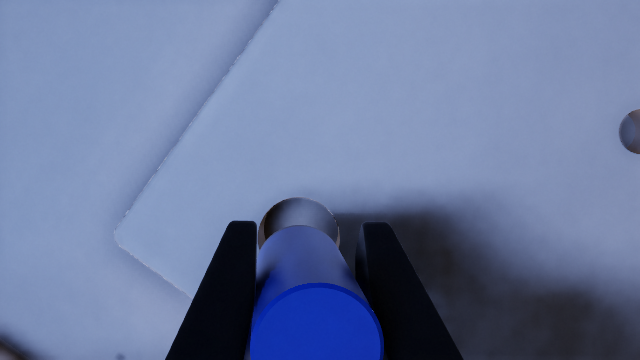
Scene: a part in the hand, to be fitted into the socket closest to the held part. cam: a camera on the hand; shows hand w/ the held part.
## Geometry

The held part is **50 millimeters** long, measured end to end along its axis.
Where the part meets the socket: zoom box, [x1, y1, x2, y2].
[140, 100, 400, 360]
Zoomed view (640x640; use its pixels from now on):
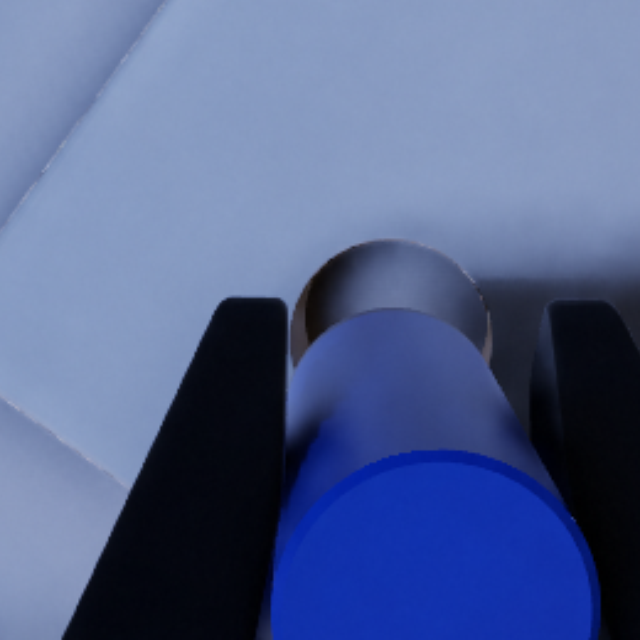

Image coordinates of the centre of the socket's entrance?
[390, 340]

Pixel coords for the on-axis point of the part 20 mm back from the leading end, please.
[404, 471]

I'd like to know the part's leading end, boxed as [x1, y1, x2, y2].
[285, 306, 497, 516]

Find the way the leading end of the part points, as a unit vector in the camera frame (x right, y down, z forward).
[-0.07, -0.08, 0.99]

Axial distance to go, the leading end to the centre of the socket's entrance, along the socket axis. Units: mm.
Hard to tell from nearly end-on: probably 9 to 25 mm. A side view would settle it.

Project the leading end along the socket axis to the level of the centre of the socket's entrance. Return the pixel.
[398, 379]

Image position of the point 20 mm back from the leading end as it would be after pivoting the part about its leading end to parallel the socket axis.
[380, 469]

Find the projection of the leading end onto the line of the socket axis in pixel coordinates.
[383, 368]

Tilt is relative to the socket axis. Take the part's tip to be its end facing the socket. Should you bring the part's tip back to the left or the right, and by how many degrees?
The right, 5°

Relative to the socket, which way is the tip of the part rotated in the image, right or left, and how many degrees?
Left, 5 degrees

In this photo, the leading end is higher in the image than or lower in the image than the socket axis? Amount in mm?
3.3 mm lower

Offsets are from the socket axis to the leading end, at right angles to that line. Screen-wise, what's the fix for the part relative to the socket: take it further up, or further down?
Take it further up on the screen.
